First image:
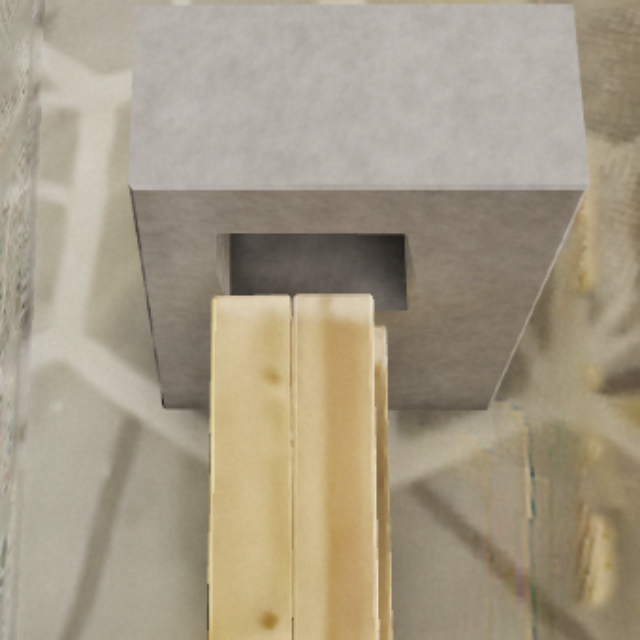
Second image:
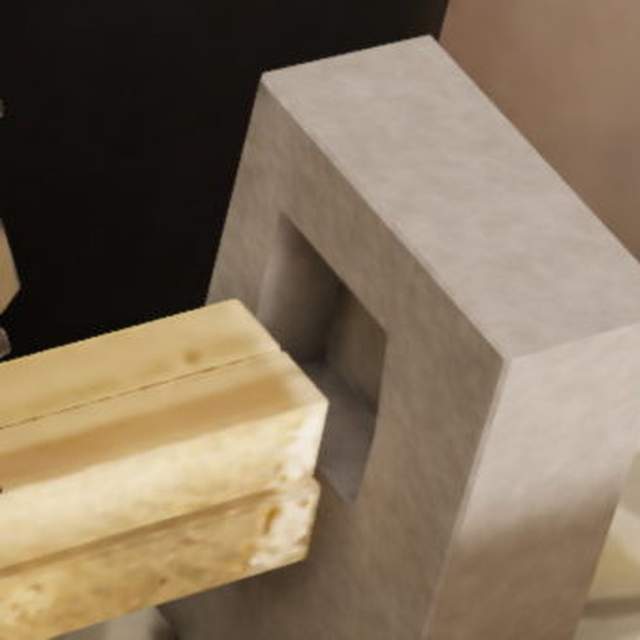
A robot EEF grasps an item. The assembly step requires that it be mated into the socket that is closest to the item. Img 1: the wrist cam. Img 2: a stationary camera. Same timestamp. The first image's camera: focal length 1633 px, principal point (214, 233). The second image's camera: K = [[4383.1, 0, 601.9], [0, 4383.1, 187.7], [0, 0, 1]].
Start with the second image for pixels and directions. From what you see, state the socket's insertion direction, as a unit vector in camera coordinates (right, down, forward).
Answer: [0.79, -0.21, 0.58]
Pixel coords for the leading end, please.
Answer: (274, 426)
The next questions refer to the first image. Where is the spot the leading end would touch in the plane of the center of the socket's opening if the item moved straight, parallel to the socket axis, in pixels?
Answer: (301, 305)
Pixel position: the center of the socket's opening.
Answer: (316, 274)
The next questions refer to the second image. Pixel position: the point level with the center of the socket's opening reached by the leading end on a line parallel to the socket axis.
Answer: (291, 421)
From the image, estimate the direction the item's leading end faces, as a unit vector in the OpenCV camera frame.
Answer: [0.80, -0.22, 0.56]
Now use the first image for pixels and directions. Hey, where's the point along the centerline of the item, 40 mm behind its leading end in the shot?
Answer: (303, 587)
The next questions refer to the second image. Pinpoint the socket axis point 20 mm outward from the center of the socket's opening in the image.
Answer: (189, 395)
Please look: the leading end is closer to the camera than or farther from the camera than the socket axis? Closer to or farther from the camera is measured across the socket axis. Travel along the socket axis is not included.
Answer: farther
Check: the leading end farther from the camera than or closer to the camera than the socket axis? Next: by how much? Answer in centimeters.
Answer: farther, 1.08 cm
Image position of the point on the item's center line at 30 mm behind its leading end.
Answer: (80, 483)
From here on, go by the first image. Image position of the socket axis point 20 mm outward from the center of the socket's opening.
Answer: (318, 405)
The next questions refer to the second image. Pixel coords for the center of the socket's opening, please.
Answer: (317, 359)
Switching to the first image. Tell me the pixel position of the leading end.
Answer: (301, 322)
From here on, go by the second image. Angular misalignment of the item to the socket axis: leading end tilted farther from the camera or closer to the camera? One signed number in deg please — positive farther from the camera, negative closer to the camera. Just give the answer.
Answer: -1
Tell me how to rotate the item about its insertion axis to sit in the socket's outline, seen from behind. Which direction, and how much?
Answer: Clockwise, 3 degrees
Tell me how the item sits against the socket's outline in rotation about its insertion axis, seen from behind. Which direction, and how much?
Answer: Counterclockwise, 3 degrees
